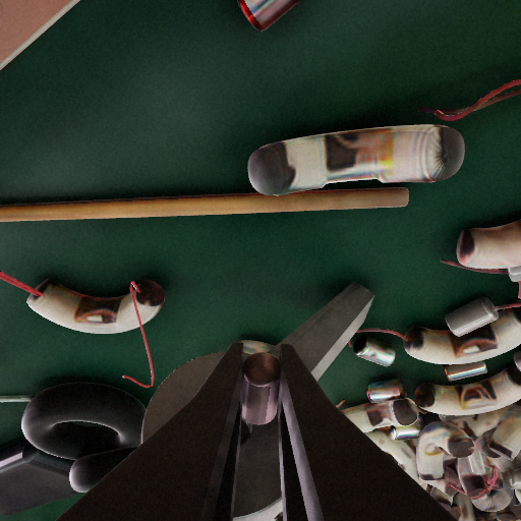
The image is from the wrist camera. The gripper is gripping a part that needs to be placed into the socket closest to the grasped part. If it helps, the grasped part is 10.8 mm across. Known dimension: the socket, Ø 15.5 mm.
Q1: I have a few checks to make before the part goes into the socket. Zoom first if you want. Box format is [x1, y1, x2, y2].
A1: [180, 320, 350, 490]
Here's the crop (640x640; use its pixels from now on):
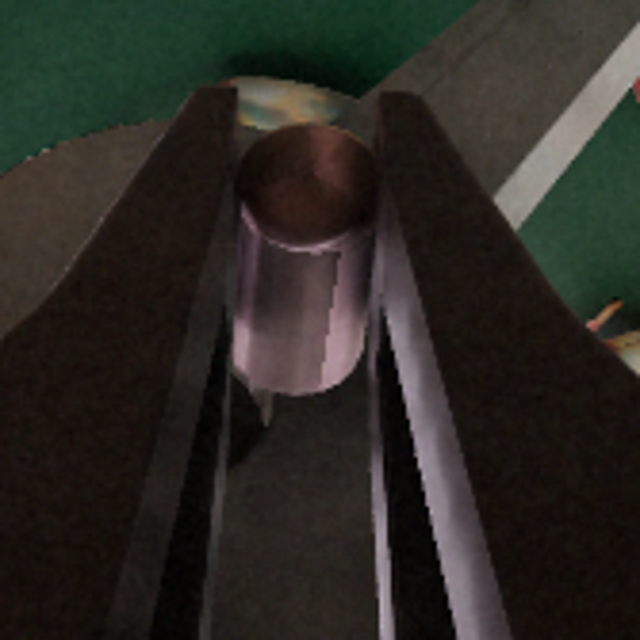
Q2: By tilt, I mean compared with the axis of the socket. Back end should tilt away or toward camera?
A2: toward
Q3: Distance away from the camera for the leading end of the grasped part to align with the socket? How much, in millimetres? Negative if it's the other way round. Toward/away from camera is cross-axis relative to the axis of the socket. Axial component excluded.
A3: 0.5
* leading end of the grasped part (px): (292, 335)
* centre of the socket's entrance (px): (180, 388)
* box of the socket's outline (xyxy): [85, 301, 272, 483]
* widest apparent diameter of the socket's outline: 191 px
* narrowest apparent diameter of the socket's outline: 182 px
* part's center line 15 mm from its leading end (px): (308, 209)
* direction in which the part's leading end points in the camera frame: [-0.08, 0.81, 0.58]
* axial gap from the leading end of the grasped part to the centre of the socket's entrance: 12.7 mm
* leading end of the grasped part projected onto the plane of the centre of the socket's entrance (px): (282, 403)
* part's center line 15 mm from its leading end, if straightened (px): (306, 241)
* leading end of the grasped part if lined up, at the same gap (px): (182, 320)
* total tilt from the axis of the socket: 10 deg
